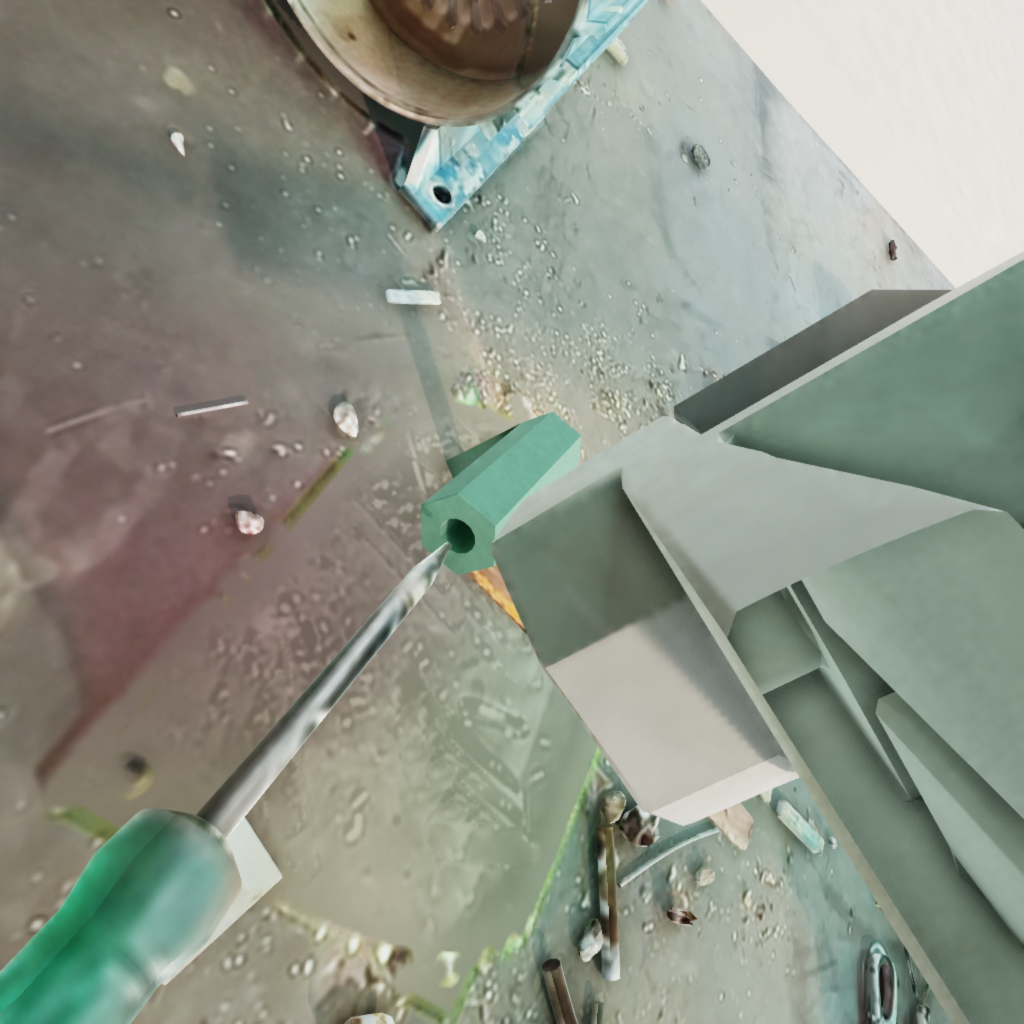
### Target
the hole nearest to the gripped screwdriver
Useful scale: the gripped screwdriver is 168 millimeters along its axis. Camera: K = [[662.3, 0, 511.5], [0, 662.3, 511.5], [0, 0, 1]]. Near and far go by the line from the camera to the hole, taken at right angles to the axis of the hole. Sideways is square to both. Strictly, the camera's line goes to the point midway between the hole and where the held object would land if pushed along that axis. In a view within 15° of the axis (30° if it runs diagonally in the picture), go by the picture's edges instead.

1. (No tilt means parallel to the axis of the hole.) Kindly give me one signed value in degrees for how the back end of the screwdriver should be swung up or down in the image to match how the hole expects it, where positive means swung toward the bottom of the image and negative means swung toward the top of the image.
-3.6°
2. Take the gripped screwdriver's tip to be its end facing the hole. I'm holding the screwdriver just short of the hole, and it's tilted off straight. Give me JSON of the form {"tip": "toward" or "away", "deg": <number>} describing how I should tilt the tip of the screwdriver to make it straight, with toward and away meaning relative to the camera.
{"tip": "toward", "deg": 2.8}
